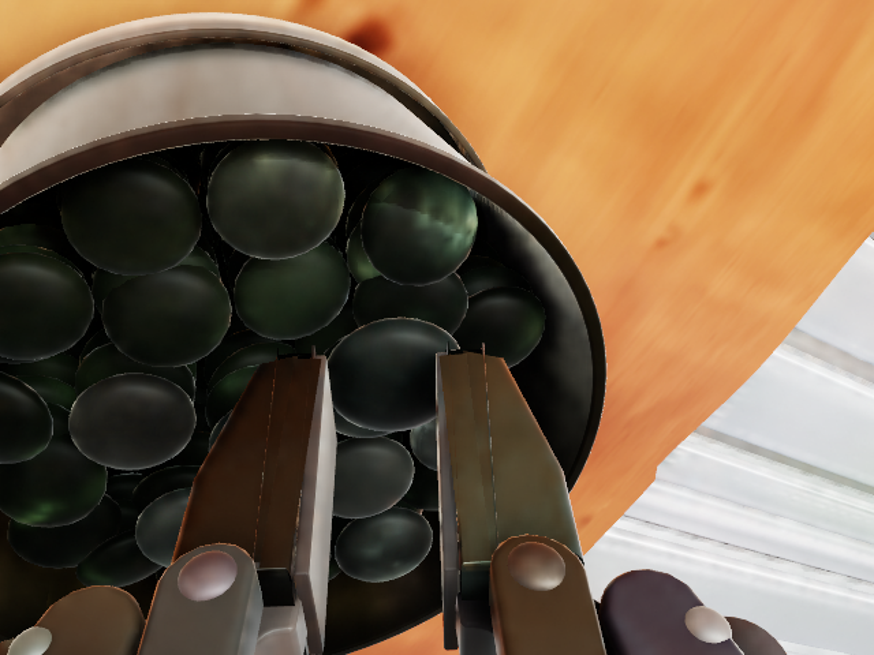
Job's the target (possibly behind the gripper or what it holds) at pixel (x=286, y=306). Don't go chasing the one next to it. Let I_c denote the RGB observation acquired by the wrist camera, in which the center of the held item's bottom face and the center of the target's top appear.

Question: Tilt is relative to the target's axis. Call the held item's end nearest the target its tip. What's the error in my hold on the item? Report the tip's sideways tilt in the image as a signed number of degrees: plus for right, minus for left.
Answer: 6°
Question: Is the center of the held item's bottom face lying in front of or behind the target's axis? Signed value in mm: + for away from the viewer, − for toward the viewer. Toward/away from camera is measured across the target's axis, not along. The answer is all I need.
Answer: -3
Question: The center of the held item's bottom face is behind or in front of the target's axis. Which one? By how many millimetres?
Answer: 3 mm in front
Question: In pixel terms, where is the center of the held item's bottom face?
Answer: (393, 368)
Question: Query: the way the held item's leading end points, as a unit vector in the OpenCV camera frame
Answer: [-0.15, -0.62, 0.77]
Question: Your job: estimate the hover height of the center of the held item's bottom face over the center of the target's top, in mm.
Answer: 27
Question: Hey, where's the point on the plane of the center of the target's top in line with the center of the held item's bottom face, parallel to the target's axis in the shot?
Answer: (359, 269)
